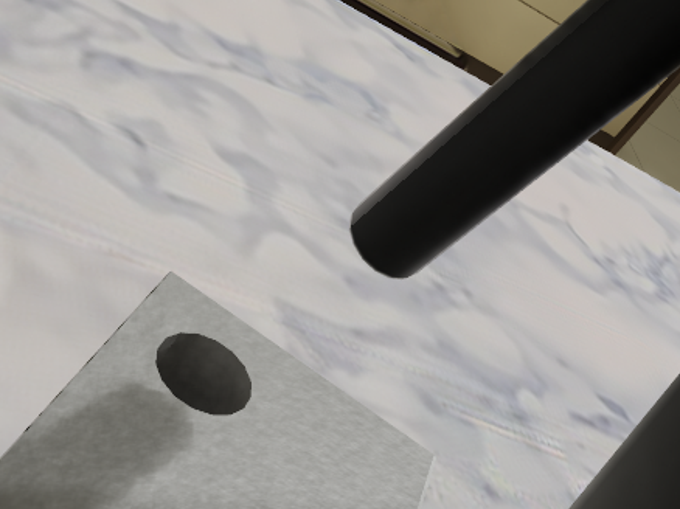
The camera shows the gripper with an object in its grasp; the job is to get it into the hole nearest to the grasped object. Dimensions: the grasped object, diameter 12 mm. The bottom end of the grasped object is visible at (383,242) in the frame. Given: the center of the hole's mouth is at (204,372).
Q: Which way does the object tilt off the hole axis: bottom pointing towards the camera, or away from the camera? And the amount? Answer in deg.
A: away, 11°
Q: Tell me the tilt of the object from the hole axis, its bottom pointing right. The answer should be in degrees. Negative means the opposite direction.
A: -9
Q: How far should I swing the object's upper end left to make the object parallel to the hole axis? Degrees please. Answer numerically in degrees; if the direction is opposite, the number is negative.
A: 9
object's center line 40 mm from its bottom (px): (595,64)
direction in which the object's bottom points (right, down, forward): [-0.63, 0.52, 0.58]
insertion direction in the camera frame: [-0.56, 0.71, 0.44]
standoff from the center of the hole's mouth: 35.5 mm
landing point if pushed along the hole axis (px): (256,405)
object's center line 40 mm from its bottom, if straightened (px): (565,9)
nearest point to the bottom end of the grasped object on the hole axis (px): (327,204)
